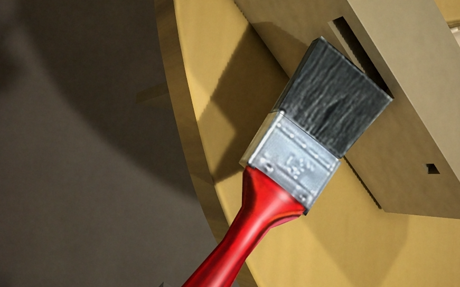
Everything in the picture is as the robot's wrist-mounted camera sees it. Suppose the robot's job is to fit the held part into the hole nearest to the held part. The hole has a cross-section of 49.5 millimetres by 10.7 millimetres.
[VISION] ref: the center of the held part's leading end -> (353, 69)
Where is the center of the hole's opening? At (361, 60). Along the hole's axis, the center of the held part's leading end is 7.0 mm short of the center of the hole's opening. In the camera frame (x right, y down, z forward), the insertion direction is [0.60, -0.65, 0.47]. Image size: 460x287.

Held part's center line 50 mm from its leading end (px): (298, 152)
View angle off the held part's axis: 62 degrees
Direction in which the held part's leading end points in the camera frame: [0.56, -0.79, 0.26]
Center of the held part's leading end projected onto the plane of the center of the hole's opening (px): (360, 61)

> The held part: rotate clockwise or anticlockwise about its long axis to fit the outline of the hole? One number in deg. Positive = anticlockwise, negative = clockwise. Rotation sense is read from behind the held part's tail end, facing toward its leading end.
-9

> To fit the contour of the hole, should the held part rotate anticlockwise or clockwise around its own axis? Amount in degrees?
Clockwise, 9 degrees

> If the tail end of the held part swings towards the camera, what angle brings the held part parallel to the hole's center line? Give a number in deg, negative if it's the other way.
13

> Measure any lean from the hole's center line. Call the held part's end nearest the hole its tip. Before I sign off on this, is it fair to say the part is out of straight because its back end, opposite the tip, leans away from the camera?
Yes

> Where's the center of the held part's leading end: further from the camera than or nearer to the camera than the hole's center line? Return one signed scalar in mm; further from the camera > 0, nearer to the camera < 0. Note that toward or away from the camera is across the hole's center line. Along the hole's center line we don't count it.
0.8
